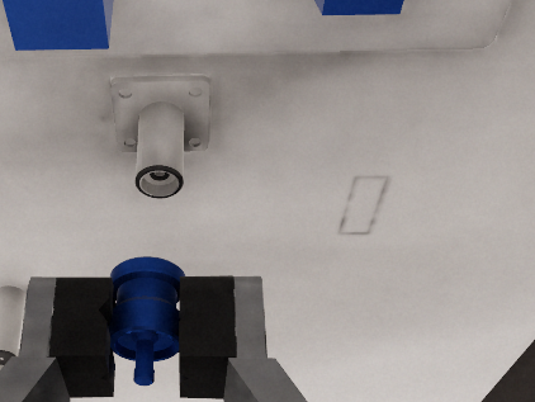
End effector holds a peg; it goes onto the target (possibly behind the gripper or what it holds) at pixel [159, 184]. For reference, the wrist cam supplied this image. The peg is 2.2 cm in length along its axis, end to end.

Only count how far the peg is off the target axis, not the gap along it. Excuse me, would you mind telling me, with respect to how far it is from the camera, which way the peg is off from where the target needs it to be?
Too far from the camera
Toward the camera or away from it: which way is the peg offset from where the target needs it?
Away
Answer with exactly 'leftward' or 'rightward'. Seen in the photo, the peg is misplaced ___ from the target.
leftward
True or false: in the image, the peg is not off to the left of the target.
False
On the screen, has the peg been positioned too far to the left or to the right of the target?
It has been positioned too far to the left.
